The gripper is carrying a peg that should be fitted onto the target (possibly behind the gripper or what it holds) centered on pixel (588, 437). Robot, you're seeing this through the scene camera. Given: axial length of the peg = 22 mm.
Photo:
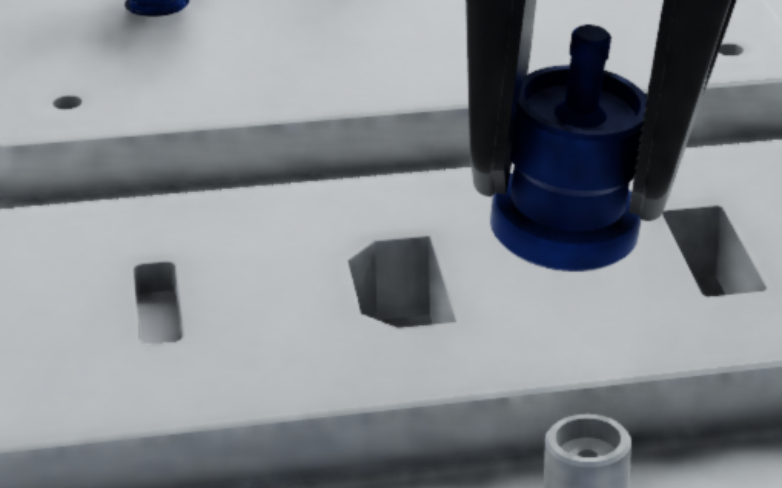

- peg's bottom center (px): (563, 230)
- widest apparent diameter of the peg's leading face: 149 px
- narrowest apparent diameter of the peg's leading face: 83 px
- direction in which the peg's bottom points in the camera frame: [-0.12, 0.83, 0.54]

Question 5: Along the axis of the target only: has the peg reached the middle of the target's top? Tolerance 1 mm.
no
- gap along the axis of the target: 18 mm
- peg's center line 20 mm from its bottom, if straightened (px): (568, 41)
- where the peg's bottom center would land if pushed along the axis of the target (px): (560, 388)

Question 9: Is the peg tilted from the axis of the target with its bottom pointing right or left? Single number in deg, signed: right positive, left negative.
-6

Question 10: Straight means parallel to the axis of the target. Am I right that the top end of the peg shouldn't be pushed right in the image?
Yes

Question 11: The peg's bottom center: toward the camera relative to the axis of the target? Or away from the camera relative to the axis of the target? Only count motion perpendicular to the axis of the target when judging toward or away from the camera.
away

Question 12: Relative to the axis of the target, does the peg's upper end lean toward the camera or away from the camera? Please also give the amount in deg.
toward, 3 degrees

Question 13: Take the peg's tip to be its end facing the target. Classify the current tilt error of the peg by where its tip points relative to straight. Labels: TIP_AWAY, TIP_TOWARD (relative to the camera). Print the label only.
TIP_AWAY
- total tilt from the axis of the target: 6 degrees
